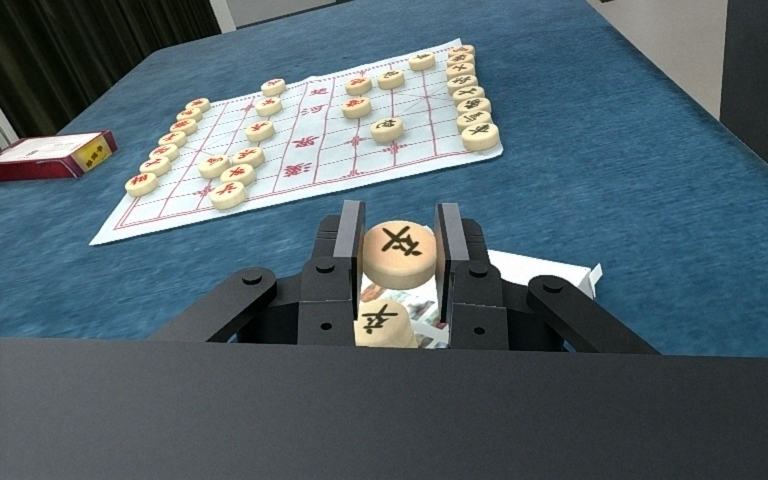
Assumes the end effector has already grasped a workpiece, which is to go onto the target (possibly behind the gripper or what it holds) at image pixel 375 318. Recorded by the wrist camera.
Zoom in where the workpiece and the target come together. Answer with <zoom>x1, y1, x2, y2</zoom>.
<zoom>330, 180, 570, 420</zoom>
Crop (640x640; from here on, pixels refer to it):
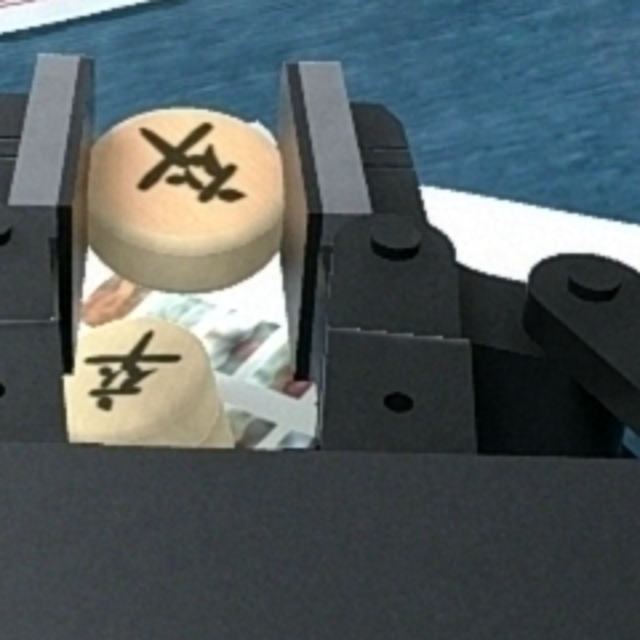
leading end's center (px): (183, 227)
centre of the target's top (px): (121, 370)
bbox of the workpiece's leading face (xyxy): [82, 160, 284, 301]
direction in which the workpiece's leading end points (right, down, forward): [-0.01, 0.75, 0.66]
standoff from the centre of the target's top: 31.8 mm
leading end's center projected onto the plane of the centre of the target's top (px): (236, 411)
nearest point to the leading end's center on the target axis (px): (62, 193)
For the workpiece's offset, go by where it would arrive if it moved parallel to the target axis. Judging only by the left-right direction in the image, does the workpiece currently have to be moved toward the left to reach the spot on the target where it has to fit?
Yes
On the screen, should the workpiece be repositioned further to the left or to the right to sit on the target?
It should be repositioned further to the left.
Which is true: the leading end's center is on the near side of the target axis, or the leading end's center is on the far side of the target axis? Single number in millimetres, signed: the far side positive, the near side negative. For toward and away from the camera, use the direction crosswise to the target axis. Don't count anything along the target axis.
-15.7
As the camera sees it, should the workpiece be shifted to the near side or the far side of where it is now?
the far side
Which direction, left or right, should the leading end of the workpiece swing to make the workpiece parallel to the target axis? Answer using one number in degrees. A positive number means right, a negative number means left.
13
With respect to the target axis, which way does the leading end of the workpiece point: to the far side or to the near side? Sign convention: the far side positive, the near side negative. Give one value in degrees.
11
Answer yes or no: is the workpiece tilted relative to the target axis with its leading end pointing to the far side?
yes
